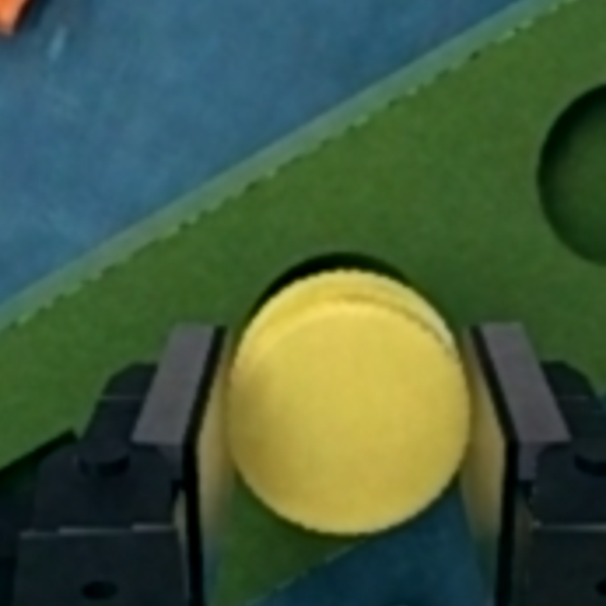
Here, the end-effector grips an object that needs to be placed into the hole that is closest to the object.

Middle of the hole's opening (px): (341, 348)
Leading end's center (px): (347, 381)
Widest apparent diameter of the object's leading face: 226 px
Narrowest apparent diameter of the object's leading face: 217 px
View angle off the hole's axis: 15°
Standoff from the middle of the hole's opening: 34.1 mm
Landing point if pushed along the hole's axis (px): (314, 328)

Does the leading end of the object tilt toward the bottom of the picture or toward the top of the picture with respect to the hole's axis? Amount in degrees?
0°

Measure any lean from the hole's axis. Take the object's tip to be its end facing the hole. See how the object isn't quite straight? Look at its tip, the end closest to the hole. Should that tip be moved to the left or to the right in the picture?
Left

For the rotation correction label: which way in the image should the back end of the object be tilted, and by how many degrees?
Right, 8°

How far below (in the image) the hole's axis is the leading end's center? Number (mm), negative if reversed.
-3.3

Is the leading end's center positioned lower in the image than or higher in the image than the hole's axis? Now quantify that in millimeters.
Higher, 3.3 mm
